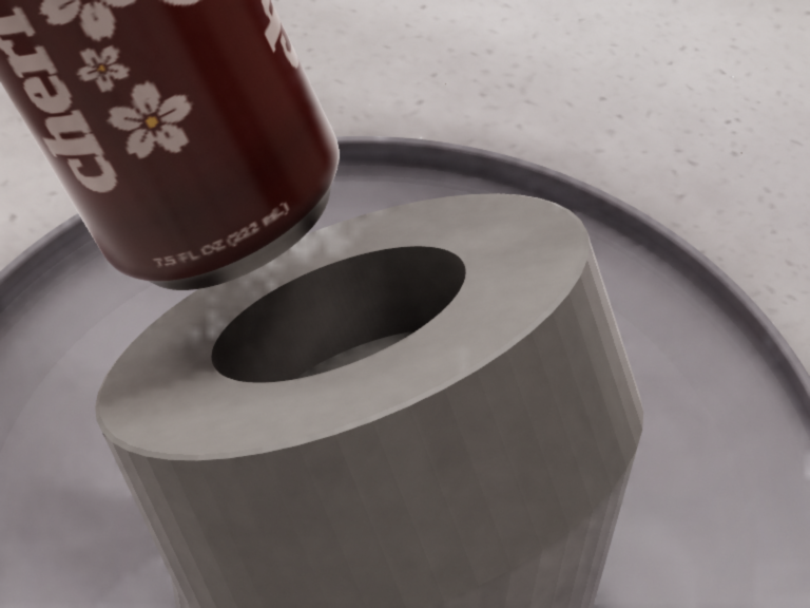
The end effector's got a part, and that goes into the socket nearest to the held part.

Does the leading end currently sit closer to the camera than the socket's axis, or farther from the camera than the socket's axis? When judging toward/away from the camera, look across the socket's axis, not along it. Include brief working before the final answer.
Leading end at (236, 226), socket at (337, 310)
Gap along the axis ≈ 21.3 mm
Pushed straight in, it lands at (271, 308)
Its miss has a component of 27.0 px farther from the camera
Scale that way ≈ 1.62 px/mm
Offset = 27.0 / 1.62 = 16.7 mm
So: farther
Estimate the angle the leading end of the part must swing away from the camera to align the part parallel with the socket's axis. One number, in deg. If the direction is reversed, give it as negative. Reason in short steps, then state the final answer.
If it were straight, the part would be seen about 72° from end-on
It's seen about 63° from end-on
Its tail end leans 72 - 63 = 9° closer to the camera, so its leading end points farther from the camera
So: -9
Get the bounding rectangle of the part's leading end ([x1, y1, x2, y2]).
[141, 163, 333, 293]
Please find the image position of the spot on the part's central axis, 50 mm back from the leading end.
(134, 36)
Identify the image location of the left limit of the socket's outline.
(211, 361)
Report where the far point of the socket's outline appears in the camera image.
(318, 268)
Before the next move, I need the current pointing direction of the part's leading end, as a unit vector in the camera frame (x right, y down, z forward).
[0.37, 0.76, 0.53]
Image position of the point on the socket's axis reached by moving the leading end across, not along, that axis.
(303, 225)
